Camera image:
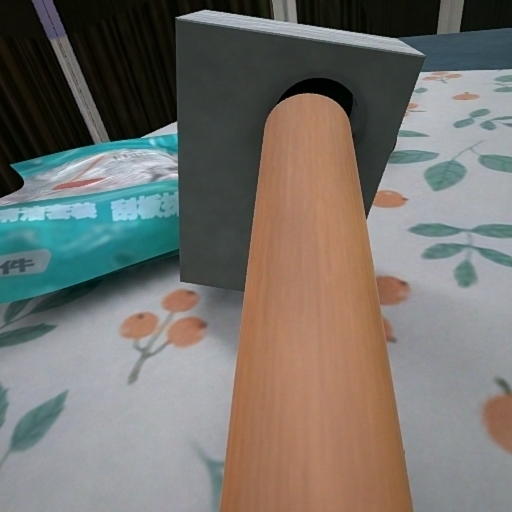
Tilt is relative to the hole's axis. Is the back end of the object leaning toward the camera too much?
No
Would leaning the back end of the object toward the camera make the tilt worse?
No
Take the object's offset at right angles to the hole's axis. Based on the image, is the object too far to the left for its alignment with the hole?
Yes
